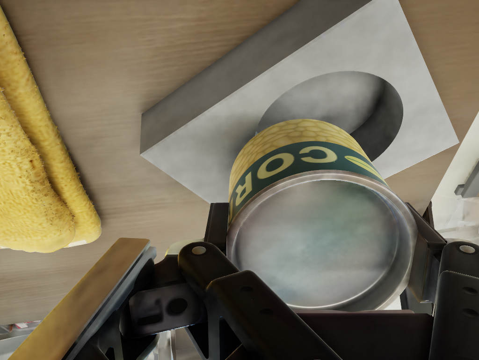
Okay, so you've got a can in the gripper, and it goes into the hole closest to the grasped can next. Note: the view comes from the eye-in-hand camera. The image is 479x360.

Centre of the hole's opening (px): (328, 134)
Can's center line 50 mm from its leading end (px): (317, 250)
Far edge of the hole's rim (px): (339, 177)
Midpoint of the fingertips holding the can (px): (305, 218)
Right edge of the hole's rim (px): (403, 109)
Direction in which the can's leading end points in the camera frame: [0.00, -0.44, 0.90]
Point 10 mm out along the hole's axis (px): (334, 149)
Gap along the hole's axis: 15.4 mm
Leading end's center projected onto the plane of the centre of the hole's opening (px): (292, 161)
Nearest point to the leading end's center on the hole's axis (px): (337, 158)

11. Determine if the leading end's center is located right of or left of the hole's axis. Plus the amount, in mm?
Left, 19.5 mm

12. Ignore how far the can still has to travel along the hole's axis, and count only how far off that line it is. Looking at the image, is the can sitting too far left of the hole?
Yes

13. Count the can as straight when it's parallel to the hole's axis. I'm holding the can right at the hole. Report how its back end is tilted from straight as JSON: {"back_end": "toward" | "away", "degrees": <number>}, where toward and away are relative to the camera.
{"back_end": "toward", "degrees": 25}

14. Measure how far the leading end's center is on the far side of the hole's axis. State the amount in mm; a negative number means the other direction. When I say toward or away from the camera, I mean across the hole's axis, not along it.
10.1

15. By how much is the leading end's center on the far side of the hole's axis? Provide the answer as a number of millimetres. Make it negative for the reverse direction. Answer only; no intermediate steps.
10.1
